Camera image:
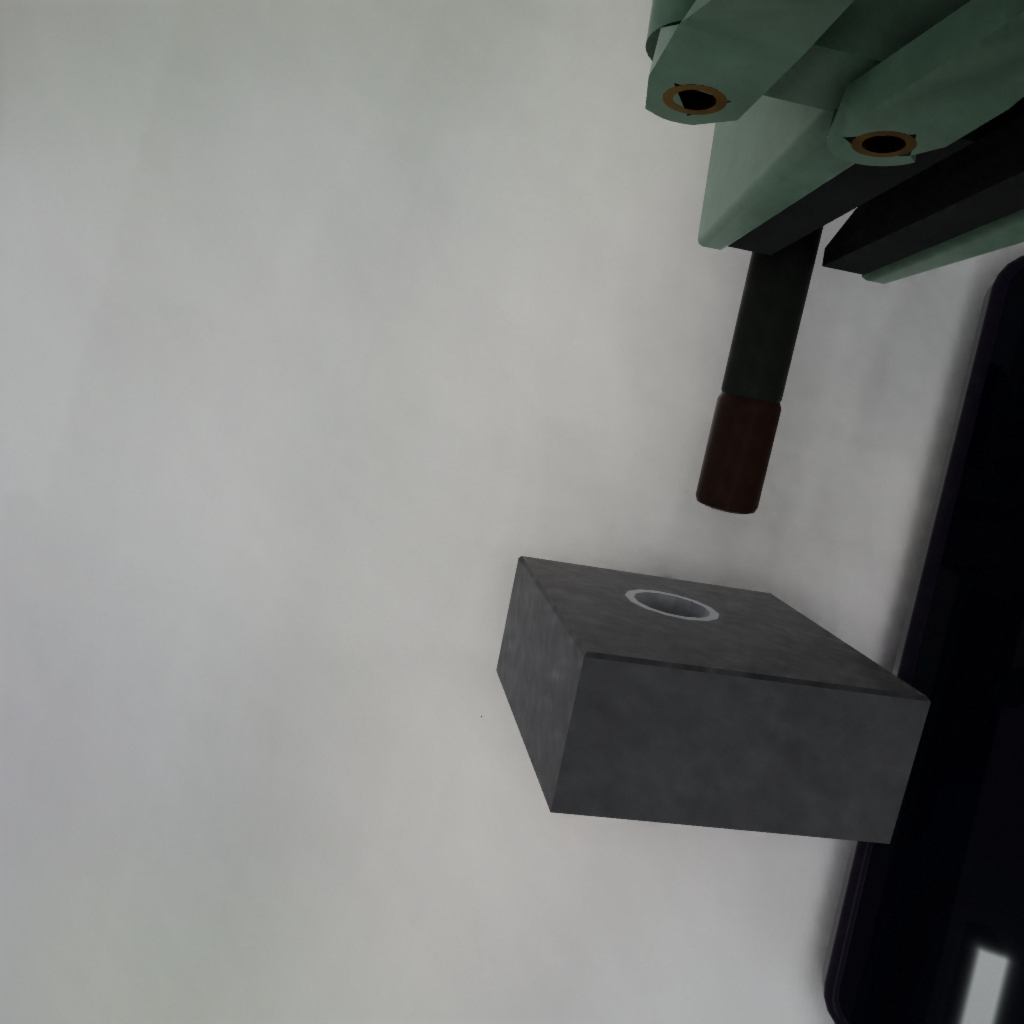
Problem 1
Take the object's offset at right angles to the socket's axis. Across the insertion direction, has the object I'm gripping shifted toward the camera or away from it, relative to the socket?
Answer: It has shifted away from the camera.

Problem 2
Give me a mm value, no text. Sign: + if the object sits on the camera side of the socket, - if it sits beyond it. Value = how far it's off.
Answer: -9

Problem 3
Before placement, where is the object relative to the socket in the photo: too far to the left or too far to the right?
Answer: It's too far to the right.

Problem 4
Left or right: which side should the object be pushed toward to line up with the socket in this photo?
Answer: left
